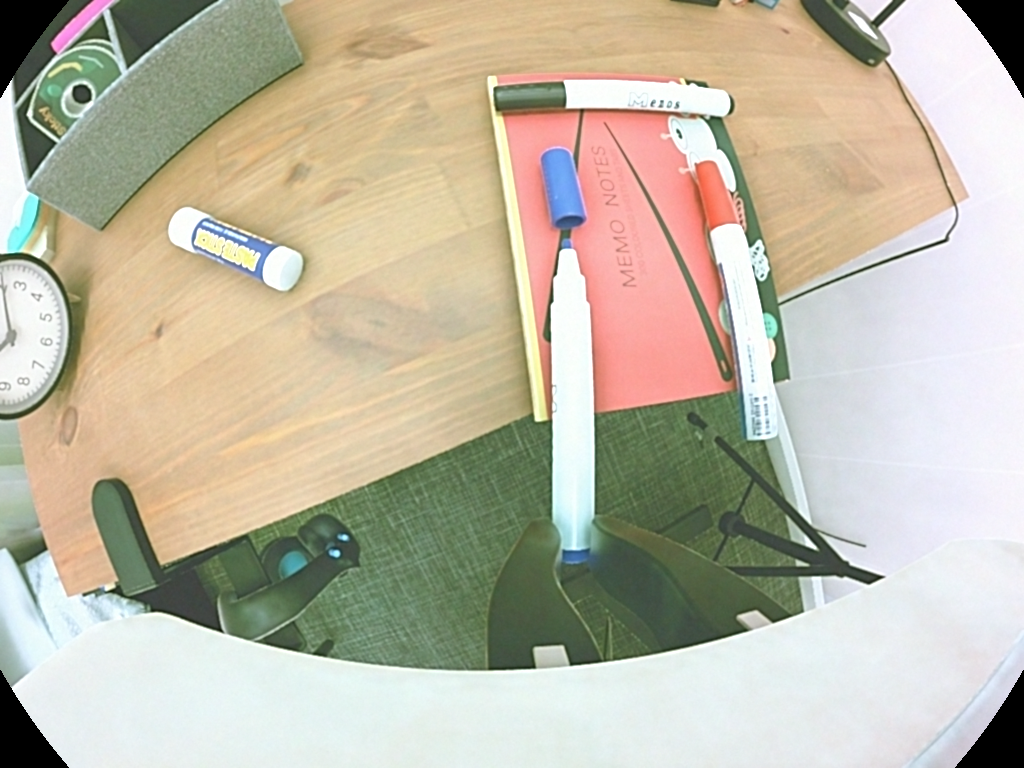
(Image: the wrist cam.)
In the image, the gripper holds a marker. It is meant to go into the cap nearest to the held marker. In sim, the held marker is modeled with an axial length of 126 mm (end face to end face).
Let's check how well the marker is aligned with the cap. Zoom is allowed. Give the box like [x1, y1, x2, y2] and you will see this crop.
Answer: [510, 190, 640, 320]
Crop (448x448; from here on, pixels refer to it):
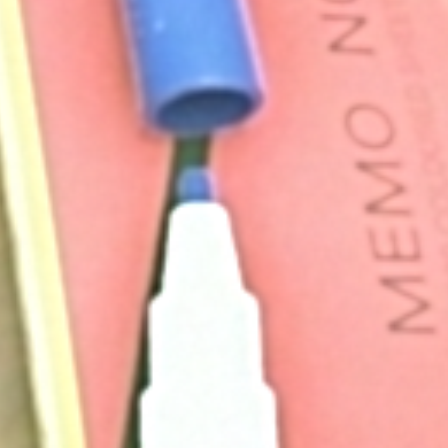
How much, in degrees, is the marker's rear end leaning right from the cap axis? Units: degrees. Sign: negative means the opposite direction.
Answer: -6
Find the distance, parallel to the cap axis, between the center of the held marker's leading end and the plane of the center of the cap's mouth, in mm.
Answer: 7.4 mm
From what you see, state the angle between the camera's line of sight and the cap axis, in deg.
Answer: 65°
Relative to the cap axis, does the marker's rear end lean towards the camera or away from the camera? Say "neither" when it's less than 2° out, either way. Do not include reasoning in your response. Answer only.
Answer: Towards
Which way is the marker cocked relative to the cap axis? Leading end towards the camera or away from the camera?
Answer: Away
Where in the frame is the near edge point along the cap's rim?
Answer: [200, 89]
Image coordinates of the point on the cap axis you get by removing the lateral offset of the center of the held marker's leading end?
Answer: [215, 165]
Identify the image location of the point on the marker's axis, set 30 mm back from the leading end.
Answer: [207, 406]
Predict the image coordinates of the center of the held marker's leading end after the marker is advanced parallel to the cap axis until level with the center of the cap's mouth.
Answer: [186, 119]
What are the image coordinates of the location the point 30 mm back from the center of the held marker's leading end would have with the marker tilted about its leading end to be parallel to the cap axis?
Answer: [237, 412]
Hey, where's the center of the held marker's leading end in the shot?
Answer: [196, 173]
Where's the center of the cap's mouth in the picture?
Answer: [204, 110]
